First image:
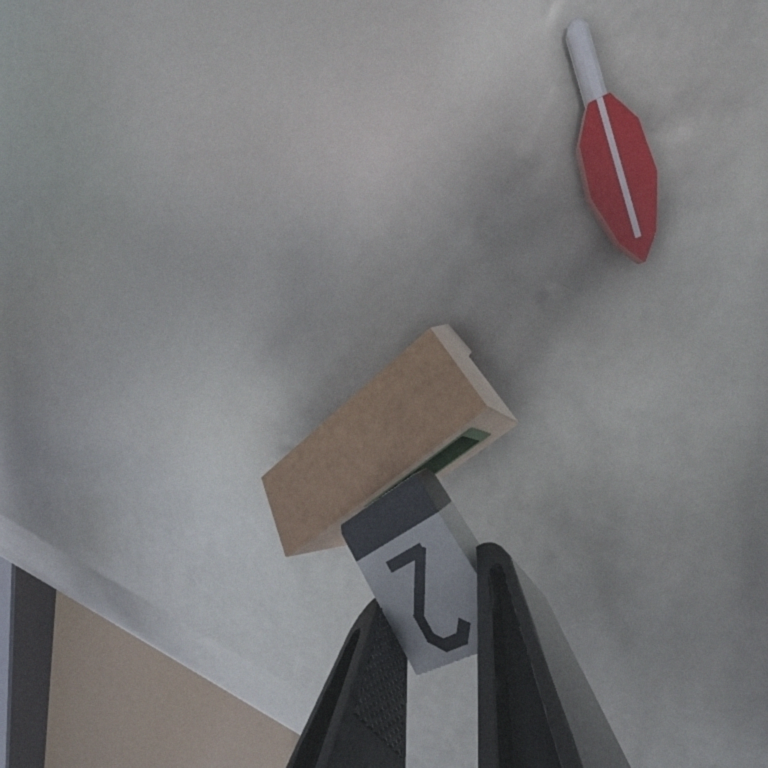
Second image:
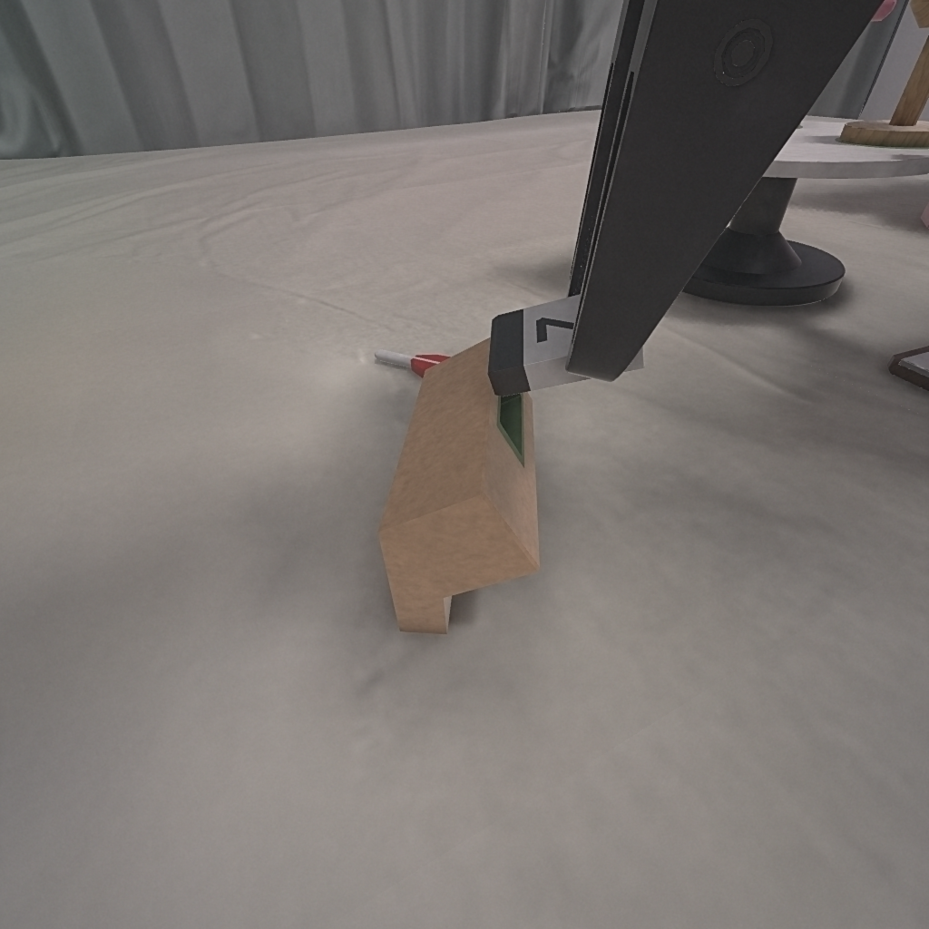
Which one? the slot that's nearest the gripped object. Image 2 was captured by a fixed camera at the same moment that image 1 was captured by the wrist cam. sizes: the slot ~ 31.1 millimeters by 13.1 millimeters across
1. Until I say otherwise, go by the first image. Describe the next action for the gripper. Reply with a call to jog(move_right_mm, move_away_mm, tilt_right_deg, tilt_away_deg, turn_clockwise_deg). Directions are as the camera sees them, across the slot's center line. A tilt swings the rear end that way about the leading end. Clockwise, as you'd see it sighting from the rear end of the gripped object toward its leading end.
jog(13.3, 15.3, -4, -13, 6)

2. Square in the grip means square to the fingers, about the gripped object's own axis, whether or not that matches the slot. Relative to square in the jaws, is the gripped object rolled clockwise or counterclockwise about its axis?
Counterclockwise

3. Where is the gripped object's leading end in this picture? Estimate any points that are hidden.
[382, 497]

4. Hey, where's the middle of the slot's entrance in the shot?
[427, 470]

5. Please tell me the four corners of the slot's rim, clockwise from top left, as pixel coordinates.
[374, 500], [462, 435], [480, 440], [398, 499]

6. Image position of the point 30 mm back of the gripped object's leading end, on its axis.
[455, 623]

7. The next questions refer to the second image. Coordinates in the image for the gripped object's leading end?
[492, 355]

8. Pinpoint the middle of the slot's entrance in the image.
[511, 407]

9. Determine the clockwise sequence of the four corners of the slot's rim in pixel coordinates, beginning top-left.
[502, 364], [521, 396], [522, 456], [499, 422]

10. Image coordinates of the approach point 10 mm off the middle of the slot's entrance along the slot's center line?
[543, 394]

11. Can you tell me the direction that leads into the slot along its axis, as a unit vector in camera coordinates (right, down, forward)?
[-0.86, 0.34, 0.39]

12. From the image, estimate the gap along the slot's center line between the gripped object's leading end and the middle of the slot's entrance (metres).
0.0046 m

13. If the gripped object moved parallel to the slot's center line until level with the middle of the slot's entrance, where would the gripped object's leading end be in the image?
[477, 363]

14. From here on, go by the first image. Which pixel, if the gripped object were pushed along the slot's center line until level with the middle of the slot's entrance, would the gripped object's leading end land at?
[374, 479]

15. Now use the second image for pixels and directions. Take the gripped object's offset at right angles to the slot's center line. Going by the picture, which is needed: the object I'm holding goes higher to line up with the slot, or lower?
lower
